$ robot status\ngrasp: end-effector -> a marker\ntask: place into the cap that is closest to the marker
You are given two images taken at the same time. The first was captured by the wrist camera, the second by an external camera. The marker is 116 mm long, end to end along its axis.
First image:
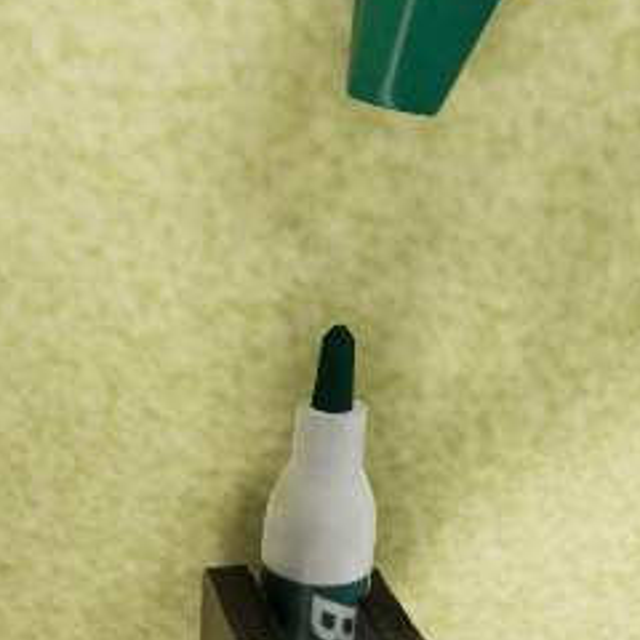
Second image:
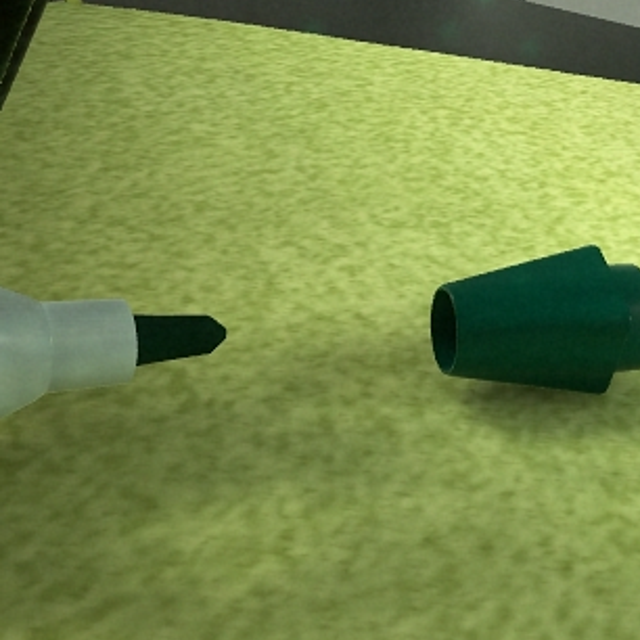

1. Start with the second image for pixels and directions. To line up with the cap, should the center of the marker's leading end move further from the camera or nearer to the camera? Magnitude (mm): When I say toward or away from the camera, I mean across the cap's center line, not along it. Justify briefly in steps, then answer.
The second image: leading end at (224, 332), cap at (443, 330)
The first image: leading end at (340, 325), cap at (390, 105)
Let g be the gap along the axis, d the offset away from the second image's camera, and s the offset downward in the second image
s ≈ -1.6 mm
In the second image it looks 26.4 mm out along the axis: 0.95 g + 0.3 d = 26.4
In the first image it looks 2.2 mm across the axis (right is positive): -0.99 d + 0.17 s = 2.2
Solving: g = 28.6 mm, d = -2.5 mm
=> further, 2.5 mm
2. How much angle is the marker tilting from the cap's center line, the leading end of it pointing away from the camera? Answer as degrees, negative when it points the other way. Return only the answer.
11
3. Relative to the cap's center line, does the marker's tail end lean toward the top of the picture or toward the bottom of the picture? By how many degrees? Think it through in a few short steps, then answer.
Leading end at (224, 332)
20 mm back along its center line: (50, 347)
If it were straight, that would be at (45, 344)
The difference has a component of 2.9 px toward the bottom of the picture
At about 8.74 px/mm, that's 2.9 / 8.74 = 0.3 mm
Its tail end leans asin(0.3 / 20) = 1° that way, so its leading end points toward the top of the picture
=> down, 1°
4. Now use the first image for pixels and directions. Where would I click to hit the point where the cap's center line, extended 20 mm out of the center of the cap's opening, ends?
(344, 258)
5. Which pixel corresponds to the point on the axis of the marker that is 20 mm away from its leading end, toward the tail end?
(326, 456)
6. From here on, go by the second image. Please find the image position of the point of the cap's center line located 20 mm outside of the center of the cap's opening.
(291, 340)
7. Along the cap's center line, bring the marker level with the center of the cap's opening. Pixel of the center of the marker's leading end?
(448, 318)
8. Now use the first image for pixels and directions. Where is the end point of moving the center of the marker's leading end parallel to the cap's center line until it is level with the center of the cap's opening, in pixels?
(407, 110)
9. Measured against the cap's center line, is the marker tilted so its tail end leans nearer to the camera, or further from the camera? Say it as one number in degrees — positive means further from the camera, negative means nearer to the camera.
-1
